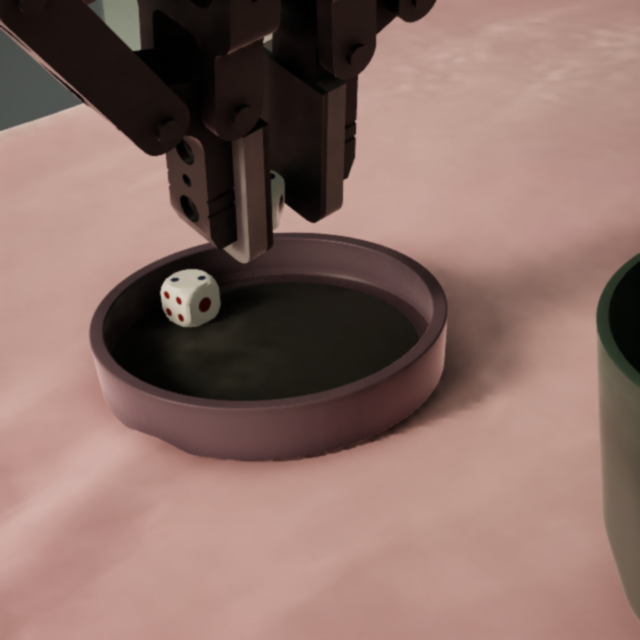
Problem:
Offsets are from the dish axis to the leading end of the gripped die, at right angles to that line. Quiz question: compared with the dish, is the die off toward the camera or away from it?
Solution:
Away from it

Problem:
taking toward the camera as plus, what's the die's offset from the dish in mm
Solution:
-0.8 mm

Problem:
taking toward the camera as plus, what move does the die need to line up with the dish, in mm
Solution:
+0.8 mm

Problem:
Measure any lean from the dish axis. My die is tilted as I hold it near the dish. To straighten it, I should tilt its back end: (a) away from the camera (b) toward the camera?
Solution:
a

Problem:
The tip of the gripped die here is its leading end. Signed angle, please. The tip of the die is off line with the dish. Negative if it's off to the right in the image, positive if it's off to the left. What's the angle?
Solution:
3°

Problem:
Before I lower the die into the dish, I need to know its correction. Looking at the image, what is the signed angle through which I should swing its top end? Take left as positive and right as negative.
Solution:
3°

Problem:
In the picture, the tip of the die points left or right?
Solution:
left
